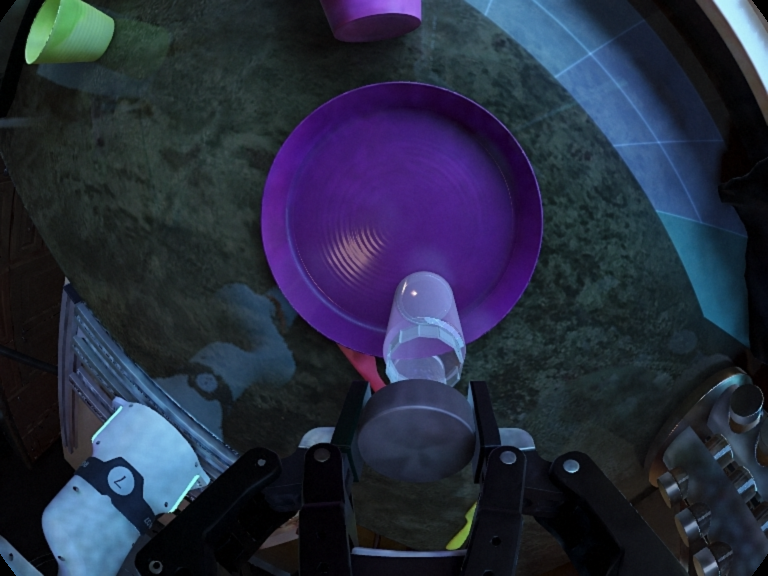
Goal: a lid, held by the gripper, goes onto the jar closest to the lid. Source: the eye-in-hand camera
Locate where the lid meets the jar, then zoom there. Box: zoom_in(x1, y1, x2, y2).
zoom_in(290, 310, 480, 500)
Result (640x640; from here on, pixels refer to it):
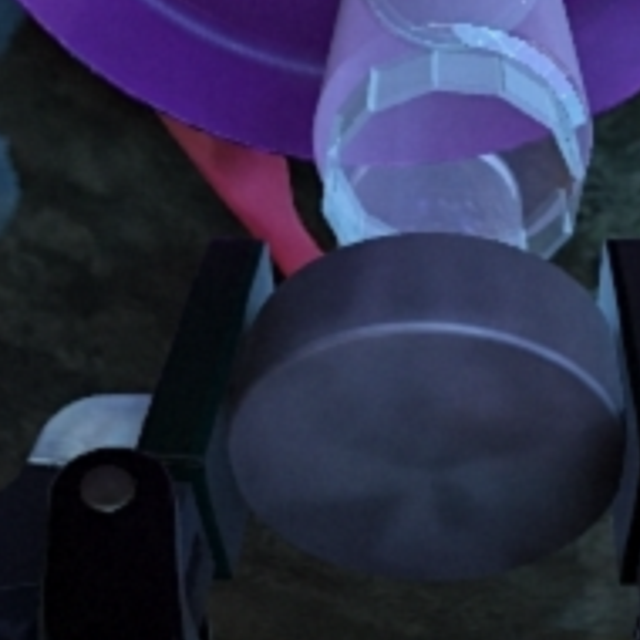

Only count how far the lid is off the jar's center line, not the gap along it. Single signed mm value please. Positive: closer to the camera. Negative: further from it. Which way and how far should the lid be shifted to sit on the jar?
2.5

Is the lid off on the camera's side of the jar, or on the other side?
the other side

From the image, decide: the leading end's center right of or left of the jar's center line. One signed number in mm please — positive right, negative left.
-2.3

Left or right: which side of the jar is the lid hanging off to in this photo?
left
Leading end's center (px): (430, 375)
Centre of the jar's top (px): (452, 196)
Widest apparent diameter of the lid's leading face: 371 px
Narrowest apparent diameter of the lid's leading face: 259 px
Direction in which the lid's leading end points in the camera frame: [0.12, -0.36, 0.93]
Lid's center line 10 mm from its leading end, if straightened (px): (428, 437)
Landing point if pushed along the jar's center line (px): (436, 211)
